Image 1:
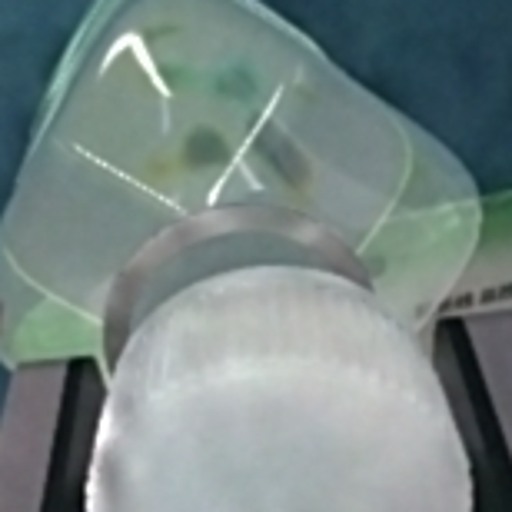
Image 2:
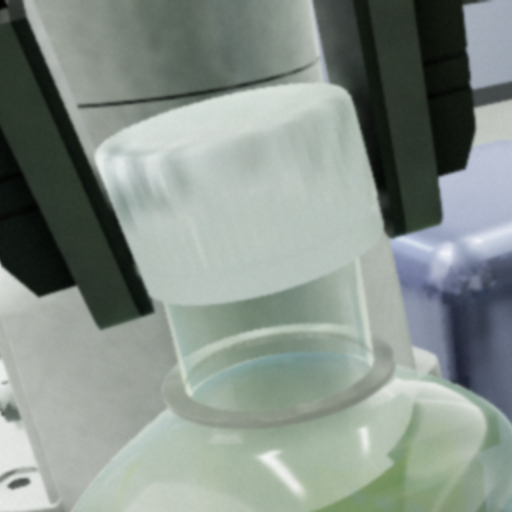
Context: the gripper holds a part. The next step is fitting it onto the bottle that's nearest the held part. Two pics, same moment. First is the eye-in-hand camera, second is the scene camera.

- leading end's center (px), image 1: (269, 414)
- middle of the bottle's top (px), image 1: (241, 340)
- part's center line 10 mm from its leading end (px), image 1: (273, 474)
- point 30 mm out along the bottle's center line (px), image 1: (283, 496)
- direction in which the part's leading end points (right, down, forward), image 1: [0.08, -0.51, 0.85]
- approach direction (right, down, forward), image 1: [-0.03, -0.50, 0.87]
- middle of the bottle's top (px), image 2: (279, 367)
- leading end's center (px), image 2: (264, 252)
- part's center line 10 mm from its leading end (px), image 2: (240, 177)
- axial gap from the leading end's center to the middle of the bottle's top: 16 mm
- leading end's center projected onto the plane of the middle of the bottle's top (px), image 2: (286, 366)
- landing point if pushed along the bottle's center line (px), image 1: (248, 341)

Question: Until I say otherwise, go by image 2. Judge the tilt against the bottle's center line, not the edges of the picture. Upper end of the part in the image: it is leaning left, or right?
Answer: left

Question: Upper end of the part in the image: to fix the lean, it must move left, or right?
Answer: right

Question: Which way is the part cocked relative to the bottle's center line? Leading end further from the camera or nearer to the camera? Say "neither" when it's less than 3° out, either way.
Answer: neither

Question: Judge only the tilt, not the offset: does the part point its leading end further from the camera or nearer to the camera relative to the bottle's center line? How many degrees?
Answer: 1° further

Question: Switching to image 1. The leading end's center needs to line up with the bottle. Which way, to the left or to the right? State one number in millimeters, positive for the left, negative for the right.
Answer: 1

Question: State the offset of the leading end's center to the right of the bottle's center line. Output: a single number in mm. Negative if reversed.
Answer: 1
